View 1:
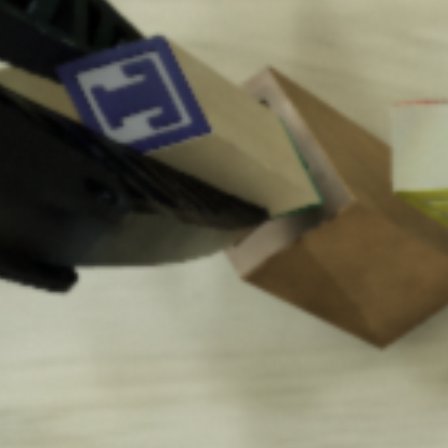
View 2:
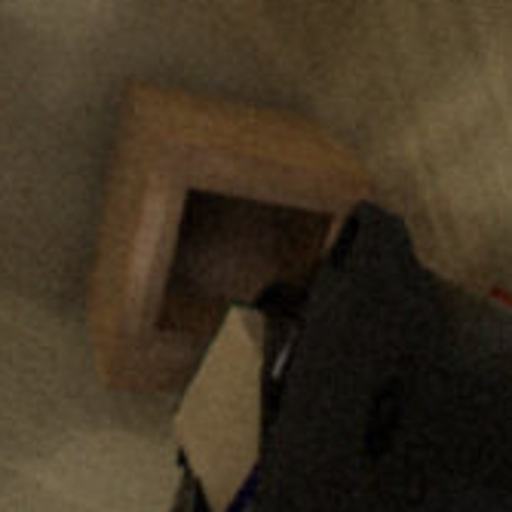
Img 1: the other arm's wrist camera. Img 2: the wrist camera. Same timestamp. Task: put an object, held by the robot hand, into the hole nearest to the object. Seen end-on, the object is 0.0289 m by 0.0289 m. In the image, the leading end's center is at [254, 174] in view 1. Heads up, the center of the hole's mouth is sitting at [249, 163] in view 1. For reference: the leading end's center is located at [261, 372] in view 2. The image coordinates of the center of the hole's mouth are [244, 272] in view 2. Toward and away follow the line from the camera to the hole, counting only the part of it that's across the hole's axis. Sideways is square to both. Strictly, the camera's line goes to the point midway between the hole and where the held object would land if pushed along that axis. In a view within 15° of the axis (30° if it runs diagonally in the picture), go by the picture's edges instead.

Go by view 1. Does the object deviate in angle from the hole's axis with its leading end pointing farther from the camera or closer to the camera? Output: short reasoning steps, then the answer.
If it were straight, the object would be seen about 58° from end-on
It's seen about 50° from end-on
Its back end leans 58 - 50 = 8° closer to the camera, so its leading end points farther from the camera
Final answer: farther
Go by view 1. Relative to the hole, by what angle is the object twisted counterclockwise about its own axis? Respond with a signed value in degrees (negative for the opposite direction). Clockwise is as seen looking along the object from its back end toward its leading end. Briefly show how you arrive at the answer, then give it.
Across its leading end, its midline runs from [205, 189] to [302, 159]
Matched to the hole, that would run from [209, 196] to [298, 152]
So it's rolled about 10° clockwise
Final answer: -10
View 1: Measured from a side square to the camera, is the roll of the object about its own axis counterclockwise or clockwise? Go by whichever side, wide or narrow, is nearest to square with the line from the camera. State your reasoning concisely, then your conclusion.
Across its leading end, its midline runs from [205, 189] to [302, 159]
Square to the camera, that would run from [225, 211] to [282, 137]
So it's rolled about 34° clockwise
Final answer: clockwise
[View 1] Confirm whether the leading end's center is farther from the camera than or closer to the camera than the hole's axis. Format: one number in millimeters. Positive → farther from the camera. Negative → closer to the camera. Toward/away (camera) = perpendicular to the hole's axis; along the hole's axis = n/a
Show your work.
View 1: leading end at [254, 174], hole at [249, 163]
View 2: leading end at [261, 372], hole at [244, 272]
Let g be the gap along the axis, d the offset away from view 1's camera, and s the offset downward in view 1
s ≈ 2.4 mm
In view 1 it looks -1.7 mm out along the axis: 0.85 g + 0.53 d = -1.7
In view 2 it looks 19.2 mm out along the axis: 0.51 g - 0.83 d - 0.23 s = 19.2
Solving: g = 9.3 mm, d = -18.1 mm
Final answer: -18.1
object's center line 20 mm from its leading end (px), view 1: [175, 125]
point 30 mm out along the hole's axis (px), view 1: [115, 84]
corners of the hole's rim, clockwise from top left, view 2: [188, 187], [335, 214], [292, 344], [154, 330]
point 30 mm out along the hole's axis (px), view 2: [289, 351]
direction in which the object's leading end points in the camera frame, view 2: [-0.38, -0.63, 0.68]
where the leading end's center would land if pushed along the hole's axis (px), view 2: [249, 348]
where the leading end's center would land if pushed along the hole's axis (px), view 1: [292, 196]
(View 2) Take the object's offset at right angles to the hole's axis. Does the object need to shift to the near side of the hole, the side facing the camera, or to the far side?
near
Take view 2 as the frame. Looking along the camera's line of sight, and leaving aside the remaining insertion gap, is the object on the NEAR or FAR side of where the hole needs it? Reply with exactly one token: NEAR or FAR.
FAR
